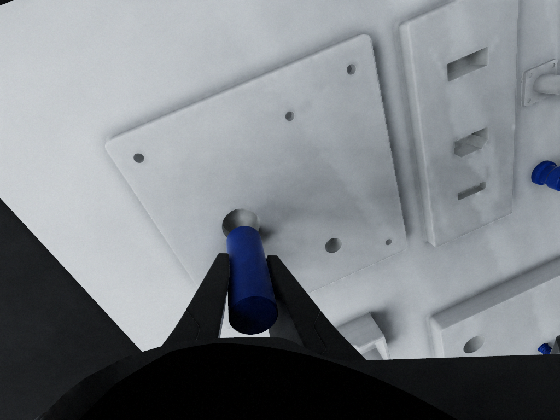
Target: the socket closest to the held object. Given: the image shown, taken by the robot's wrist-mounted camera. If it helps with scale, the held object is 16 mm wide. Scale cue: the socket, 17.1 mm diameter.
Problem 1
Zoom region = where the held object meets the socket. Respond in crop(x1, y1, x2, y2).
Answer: crop(150, 170, 330, 350)
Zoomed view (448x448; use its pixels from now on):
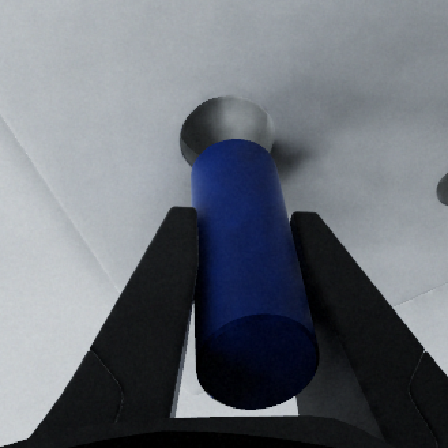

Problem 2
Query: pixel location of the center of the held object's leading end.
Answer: (234, 176)

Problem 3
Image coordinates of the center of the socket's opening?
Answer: (227, 138)

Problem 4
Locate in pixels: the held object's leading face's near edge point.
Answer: (225, 138)

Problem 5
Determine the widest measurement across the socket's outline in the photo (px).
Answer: 94 px

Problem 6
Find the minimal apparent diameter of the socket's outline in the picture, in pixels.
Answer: 81 px

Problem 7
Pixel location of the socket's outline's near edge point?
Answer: (217, 97)

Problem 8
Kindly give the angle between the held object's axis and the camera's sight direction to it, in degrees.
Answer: 30.2°

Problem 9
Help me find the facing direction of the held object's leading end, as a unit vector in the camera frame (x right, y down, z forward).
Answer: [-0.17, -0.41, 0.90]

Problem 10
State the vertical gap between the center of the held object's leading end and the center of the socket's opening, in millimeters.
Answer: 2.3 mm

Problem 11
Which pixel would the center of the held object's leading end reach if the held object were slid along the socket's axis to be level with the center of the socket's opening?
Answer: (232, 169)

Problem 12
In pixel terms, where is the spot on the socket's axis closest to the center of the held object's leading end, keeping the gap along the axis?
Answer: (229, 144)

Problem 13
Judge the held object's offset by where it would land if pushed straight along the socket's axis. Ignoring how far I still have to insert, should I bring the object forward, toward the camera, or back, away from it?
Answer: I should bring it forward.

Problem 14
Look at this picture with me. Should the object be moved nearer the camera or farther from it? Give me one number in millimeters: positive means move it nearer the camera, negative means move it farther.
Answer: +6.7 mm

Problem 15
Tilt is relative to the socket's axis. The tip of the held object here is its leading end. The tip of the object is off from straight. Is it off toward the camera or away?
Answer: away

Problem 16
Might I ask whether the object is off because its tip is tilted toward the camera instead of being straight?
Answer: No

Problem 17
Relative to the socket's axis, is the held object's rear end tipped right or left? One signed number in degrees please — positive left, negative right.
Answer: 3.0

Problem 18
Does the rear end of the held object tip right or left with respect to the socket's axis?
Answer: Left
